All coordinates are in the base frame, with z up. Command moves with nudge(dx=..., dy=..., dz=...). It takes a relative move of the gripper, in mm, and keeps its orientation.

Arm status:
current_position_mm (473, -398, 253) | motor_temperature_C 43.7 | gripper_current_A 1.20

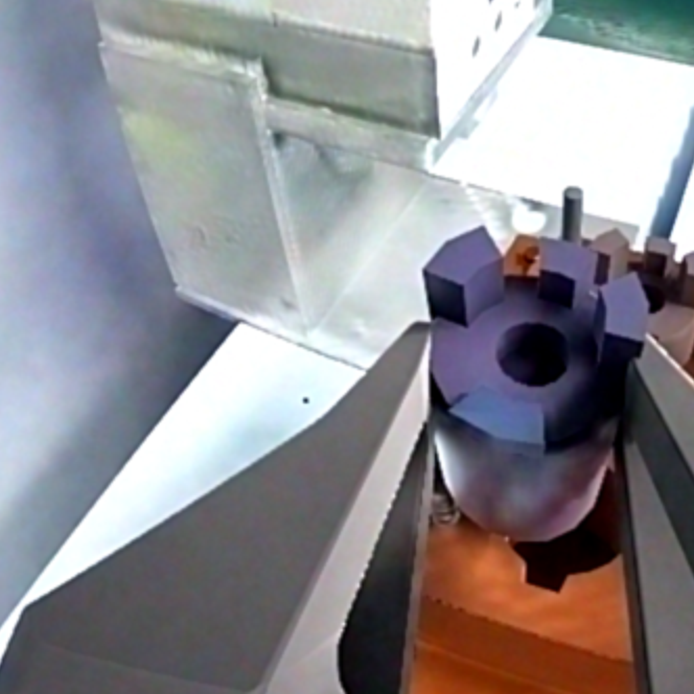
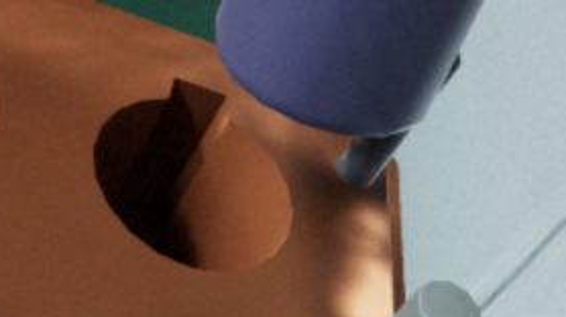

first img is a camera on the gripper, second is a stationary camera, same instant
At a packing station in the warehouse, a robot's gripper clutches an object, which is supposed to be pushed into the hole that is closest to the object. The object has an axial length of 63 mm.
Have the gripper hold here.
nudge(dx=0, dy=0, dz=0)
